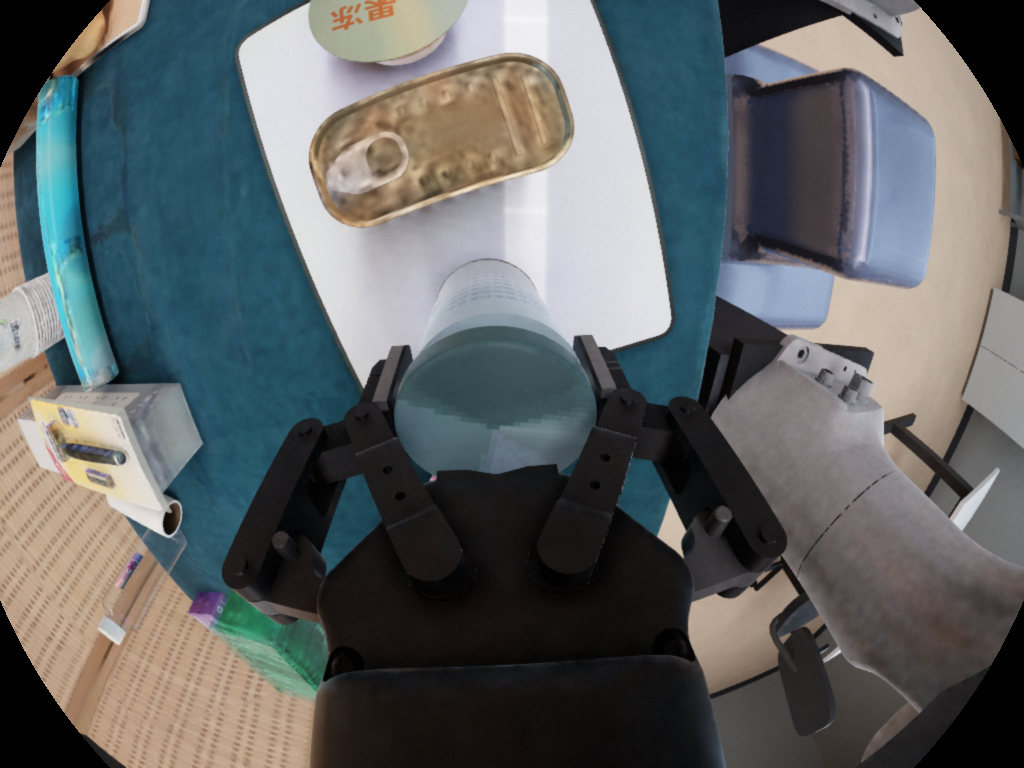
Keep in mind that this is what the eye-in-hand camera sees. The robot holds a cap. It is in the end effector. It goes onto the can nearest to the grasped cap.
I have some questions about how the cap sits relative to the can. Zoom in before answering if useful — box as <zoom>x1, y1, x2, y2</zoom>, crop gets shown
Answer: <zoom>360, 290, 650, 580</zoom>
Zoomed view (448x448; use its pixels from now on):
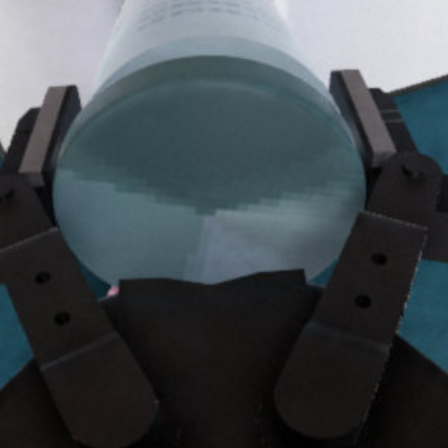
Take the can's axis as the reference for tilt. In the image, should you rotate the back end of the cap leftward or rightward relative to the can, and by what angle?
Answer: Rightward, 2°
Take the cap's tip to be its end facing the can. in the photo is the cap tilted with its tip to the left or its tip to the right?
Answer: right
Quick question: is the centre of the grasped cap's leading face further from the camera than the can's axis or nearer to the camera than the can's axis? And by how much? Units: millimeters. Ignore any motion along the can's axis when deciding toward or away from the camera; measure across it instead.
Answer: 1 mm nearer
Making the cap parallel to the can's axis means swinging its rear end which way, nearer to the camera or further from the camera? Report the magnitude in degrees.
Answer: 11° nearer
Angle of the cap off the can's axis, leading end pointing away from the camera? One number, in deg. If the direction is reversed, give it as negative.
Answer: -11
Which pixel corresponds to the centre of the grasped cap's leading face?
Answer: (208, 185)
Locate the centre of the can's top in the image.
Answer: (212, 169)
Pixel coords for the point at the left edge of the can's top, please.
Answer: (75, 180)
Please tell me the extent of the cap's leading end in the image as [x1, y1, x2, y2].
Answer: [60, 53, 356, 280]
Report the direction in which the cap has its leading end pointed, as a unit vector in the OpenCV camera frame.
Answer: [-0.06, -0.61, 0.79]
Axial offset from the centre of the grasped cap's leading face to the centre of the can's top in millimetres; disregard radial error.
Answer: 8 mm
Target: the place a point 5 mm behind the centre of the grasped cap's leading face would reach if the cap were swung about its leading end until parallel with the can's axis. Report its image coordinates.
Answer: (209, 197)
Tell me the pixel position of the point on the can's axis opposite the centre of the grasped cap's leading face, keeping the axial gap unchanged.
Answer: (213, 187)
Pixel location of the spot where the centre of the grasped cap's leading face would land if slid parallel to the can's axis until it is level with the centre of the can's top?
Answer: (207, 168)
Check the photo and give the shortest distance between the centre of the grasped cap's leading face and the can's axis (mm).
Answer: 1
